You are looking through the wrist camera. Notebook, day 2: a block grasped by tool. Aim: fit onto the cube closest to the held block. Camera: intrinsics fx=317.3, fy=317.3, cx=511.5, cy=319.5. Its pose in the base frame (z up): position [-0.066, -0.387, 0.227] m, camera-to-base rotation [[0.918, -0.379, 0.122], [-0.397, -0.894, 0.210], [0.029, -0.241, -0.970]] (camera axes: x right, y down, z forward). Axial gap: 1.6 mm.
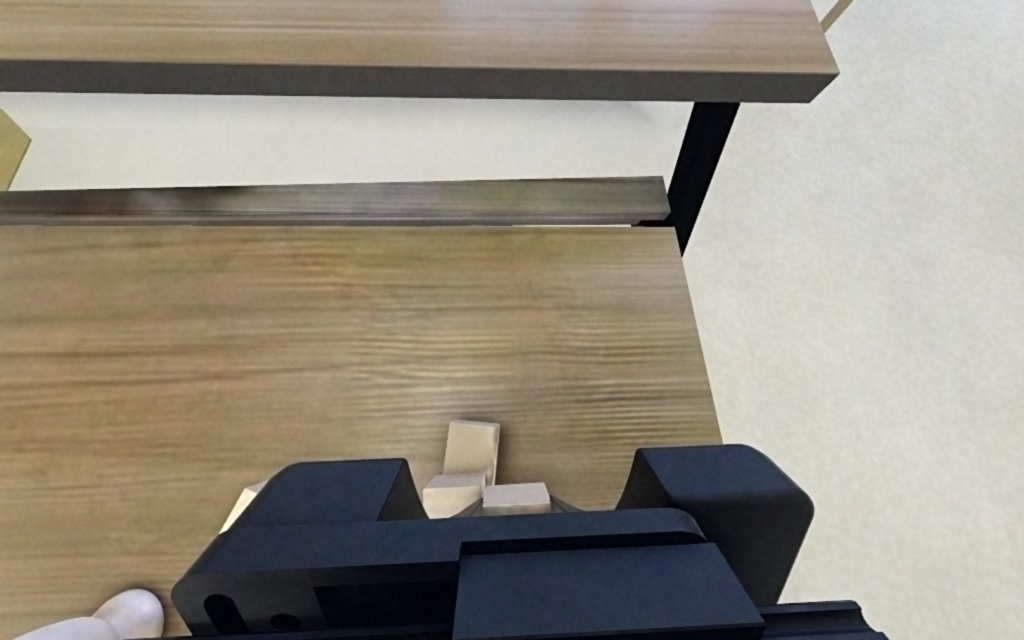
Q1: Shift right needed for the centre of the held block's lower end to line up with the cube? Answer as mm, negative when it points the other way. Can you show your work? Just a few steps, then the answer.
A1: Leading end at (516, 516), cube at (452, 520)
Gap along the axis ≈ 1.6 mm
Pushed straight on, it lands at (516, 515)
Its miss has a component of 62.5 px right
Scale that way ≈ 2.05 px/mm
Offset = 62.5 / 2.05 = 30.5 mm
=> -30.5
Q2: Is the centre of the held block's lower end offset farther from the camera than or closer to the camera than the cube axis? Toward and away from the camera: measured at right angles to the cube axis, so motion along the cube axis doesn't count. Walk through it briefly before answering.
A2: Leading end at (516, 516), cube at (452, 520)
Gap along the axis ≈ 1.6 mm
Pushed straight on, it lands at (516, 515)
Its miss has a component of 14.3 px closer to the camera
Scale that way ≈ 2.3 px/mm
Offset = 14.3 / 2.3 = 6.2 mm
=> closer
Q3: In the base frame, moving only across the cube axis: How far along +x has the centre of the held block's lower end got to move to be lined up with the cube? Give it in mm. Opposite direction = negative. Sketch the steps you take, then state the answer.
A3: Move right ≈ -30.5 mm, along [0.85, -0.53, 0.00]
Move farther from the camera ≈ 6.2 mm, along [-0.53, -0.85, 0.00]
x: -30.5 × 0.85 + 6.2 × -0.53 = -29.2 mm
=> -29.2
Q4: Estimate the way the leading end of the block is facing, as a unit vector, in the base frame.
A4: [0.02, 0.02, -1.00]
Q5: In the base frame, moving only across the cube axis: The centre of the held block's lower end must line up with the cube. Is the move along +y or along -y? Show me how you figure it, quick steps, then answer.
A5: Move right ≈ -30.5 mm, along [0.85, -0.53, 0.00]
Move farther from the camera ≈ 6.2 mm, along [-0.53, -0.85, 0.00]
y: -30.5 × -0.53 + 6.2 × -0.85 = 10.9 mm
=> +y
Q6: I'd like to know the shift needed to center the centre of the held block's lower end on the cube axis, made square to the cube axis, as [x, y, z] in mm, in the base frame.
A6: [-29.2, 10.8, 0.0]
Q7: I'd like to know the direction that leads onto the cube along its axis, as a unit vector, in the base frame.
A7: [0.00, 0.00, -1.00]
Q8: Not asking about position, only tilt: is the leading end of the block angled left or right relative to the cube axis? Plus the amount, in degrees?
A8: right, 1°
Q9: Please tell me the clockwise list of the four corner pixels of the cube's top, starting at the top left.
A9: (422, 488), (482, 485), (483, 553), (421, 557)
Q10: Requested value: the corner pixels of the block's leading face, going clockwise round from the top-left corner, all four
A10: (485, 485), (544, 482), (548, 549), (487, 552)
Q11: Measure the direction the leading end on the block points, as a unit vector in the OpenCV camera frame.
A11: [-0.02, 0.22, 0.98]
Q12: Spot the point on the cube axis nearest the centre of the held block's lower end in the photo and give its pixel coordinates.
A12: (452, 521)
